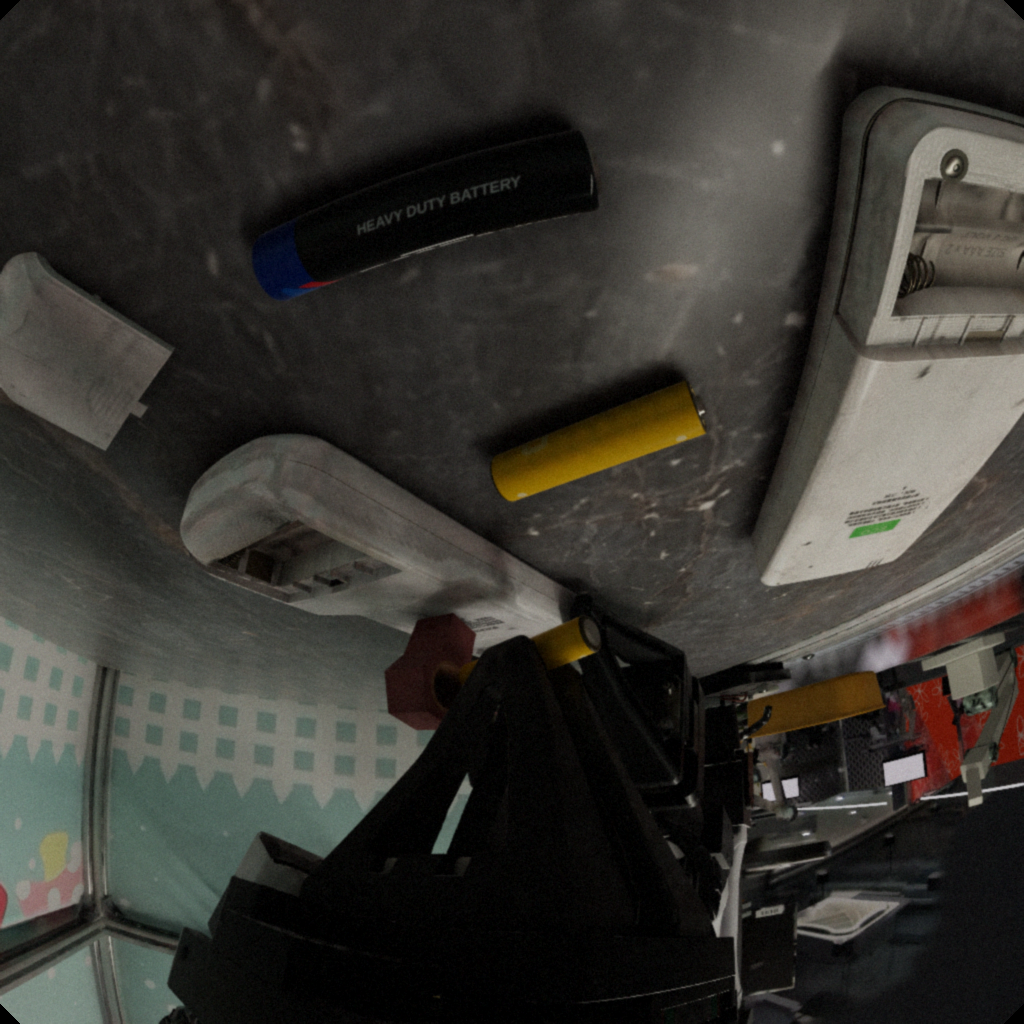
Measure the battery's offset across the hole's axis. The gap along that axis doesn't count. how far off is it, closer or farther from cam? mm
farther, 5.0 mm

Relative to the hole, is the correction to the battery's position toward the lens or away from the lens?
Toward the lens

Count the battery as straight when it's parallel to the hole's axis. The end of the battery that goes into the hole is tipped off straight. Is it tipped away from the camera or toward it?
away

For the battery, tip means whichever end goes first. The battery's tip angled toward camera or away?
away

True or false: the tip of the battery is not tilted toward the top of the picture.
True

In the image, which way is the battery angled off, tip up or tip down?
Tip down

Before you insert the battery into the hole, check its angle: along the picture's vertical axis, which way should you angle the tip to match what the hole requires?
Up

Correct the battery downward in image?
Yes

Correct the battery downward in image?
Yes
